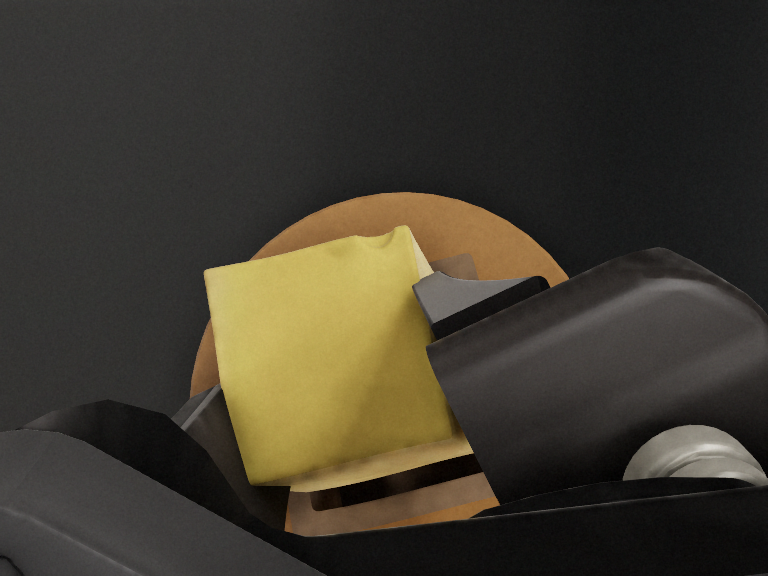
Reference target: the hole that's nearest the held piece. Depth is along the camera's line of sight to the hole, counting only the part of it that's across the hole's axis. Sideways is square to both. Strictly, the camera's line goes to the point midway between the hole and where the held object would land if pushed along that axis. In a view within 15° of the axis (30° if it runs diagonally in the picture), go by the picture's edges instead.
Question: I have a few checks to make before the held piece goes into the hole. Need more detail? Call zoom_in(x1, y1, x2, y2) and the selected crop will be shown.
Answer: zoom_in(180, 196, 560, 576)
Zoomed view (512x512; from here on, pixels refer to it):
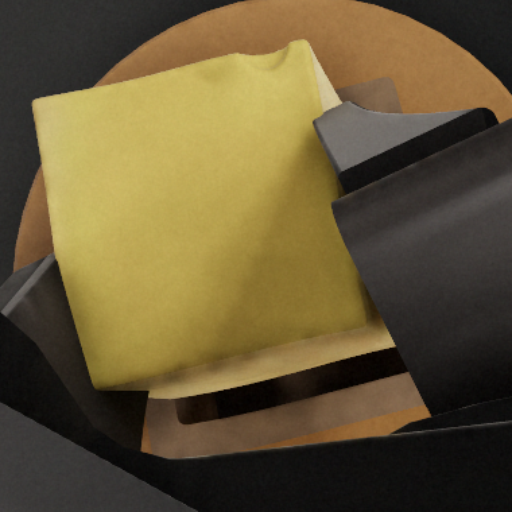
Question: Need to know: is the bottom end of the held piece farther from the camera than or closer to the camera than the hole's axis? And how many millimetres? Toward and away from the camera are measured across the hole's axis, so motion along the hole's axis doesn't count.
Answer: farther, 2.8 mm
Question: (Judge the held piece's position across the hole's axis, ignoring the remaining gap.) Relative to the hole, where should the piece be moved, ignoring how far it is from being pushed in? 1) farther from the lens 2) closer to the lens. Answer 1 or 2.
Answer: 2
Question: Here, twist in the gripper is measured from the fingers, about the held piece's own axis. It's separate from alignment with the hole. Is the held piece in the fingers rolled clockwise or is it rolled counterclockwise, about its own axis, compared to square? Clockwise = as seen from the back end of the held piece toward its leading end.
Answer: clockwise
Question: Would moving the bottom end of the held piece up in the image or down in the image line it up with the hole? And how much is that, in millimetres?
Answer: down, 0.3 mm
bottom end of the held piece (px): (260, 252)
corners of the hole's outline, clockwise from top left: (132, 173), (370, 106), (438, 367), (179, 429)
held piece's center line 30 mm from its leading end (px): (200, 216)
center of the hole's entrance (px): (277, 265)
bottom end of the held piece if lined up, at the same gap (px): (276, 264)
